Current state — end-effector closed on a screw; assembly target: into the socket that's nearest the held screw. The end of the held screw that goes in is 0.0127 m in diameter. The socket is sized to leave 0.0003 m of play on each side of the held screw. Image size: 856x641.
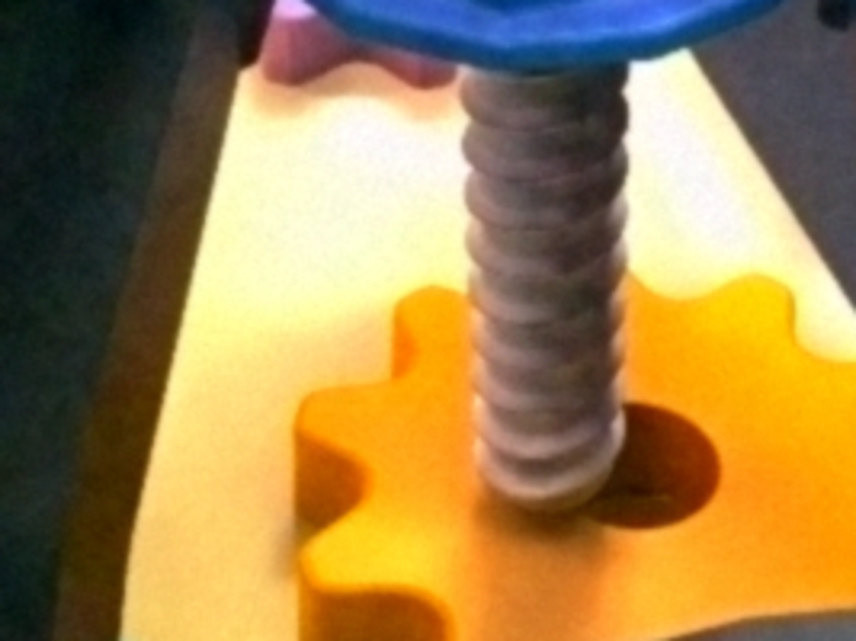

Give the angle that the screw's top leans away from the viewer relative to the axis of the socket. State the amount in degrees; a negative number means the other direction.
0
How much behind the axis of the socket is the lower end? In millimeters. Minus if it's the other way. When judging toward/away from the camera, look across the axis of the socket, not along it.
-4
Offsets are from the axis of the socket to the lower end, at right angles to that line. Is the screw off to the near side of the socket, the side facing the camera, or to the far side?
near
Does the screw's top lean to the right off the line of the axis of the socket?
No
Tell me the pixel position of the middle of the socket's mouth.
(633, 462)
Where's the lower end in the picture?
(548, 459)
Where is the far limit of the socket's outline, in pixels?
(637, 402)
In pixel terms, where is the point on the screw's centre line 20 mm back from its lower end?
(545, 249)
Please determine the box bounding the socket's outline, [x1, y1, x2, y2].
[546, 402, 718, 528]
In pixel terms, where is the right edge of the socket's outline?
(720, 470)
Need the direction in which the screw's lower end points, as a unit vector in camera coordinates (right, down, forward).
[-0.03, 0.86, 0.51]
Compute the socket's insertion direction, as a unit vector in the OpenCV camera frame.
[-0.10, 0.85, 0.51]
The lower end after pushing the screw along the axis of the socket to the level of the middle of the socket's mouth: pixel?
(546, 489)
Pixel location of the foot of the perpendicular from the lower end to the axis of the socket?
(636, 432)
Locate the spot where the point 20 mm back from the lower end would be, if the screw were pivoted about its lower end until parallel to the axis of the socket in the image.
(566, 250)
